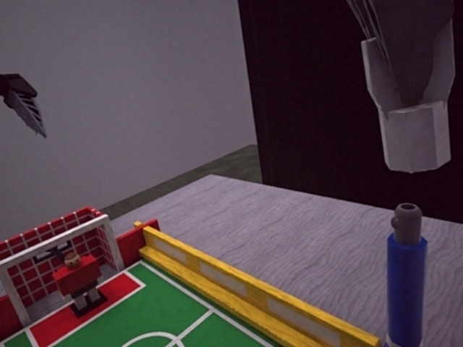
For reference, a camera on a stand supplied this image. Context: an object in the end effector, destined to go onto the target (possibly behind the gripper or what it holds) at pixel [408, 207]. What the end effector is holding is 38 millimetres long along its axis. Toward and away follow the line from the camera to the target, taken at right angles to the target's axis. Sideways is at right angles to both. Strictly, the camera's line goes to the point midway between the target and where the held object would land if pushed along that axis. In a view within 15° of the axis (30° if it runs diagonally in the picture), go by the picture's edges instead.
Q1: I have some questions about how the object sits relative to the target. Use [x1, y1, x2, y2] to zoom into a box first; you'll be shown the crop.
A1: [263, 80, 463, 280]
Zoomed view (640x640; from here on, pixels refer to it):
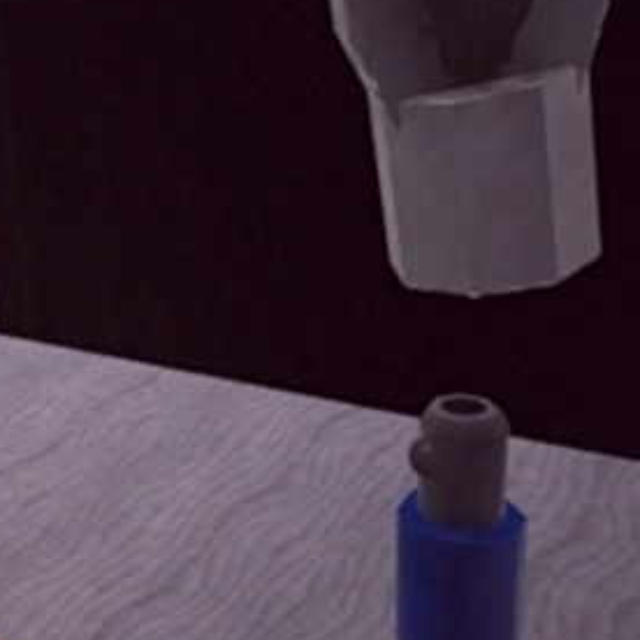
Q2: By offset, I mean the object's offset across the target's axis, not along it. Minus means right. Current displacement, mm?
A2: -1.9 mm
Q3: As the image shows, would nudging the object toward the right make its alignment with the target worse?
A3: Yes
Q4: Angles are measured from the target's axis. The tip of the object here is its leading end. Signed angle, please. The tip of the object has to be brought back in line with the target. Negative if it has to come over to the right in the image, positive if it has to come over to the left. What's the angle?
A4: 6°
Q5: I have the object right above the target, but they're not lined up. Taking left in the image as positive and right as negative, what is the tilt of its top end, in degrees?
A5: 6°
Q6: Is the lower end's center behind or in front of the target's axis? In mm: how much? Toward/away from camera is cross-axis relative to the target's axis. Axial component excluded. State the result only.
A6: In front, 7.1 mm
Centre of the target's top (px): (463, 406)
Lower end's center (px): (490, 260)
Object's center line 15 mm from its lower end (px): (474, 107)
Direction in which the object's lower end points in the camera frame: [0.27, 0.91, 0.30]
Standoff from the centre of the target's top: 19.1 mm
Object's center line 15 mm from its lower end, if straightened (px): (495, 103)
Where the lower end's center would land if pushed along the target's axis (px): (483, 439)
